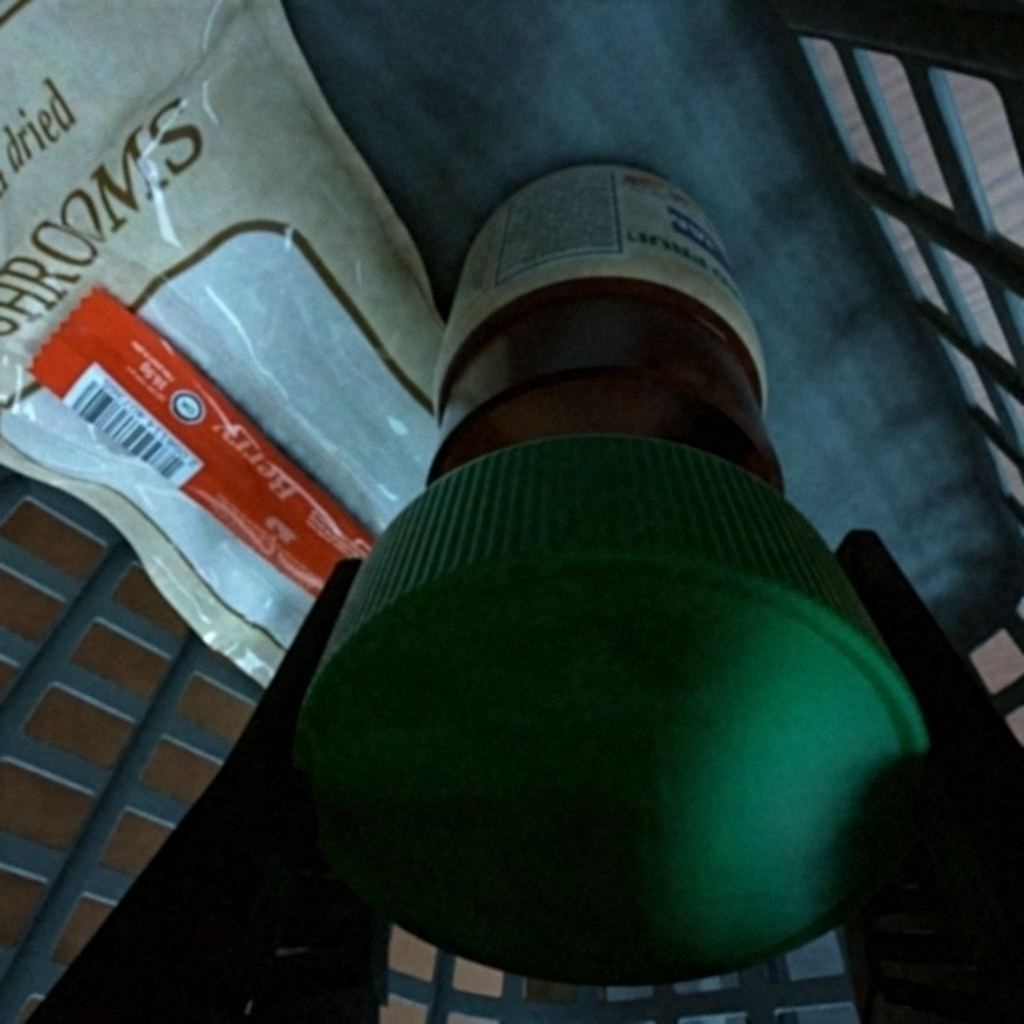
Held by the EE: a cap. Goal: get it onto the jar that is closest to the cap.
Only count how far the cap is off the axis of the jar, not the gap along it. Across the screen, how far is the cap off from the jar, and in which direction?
2 mm to the left
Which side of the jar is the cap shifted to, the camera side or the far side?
The far side, 1 mm.
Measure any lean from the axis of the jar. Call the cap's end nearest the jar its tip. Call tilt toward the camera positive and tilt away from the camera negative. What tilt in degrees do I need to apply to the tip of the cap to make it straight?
+14°
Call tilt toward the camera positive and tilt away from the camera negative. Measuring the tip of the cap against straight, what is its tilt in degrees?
-14°
